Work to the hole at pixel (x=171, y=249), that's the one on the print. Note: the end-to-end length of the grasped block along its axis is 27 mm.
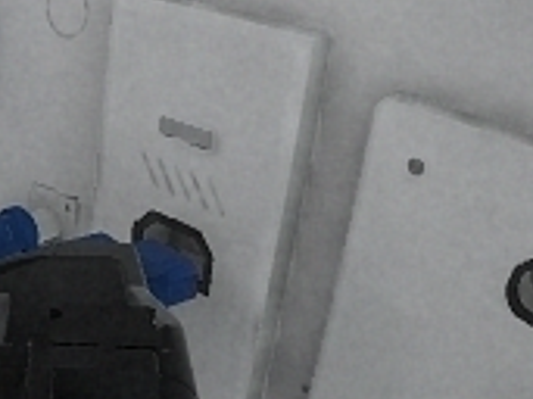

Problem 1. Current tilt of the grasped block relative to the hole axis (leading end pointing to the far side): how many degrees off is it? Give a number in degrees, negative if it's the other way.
-8
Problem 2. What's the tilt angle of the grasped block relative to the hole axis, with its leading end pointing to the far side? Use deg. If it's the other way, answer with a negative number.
-8
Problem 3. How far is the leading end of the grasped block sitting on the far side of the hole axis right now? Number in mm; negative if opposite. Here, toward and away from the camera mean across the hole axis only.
-10
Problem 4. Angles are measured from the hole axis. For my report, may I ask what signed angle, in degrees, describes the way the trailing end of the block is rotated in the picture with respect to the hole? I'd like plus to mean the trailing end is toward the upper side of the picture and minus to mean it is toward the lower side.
+6°
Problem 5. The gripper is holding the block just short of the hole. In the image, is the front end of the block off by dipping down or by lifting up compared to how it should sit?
down
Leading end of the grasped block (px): (170, 265)
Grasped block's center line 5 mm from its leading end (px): (152, 271)
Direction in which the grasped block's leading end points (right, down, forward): [0.76, -0.24, 0.60]
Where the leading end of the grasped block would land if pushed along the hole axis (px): (206, 249)
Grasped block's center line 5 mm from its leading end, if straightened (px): (155, 272)
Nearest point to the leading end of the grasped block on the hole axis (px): (134, 265)
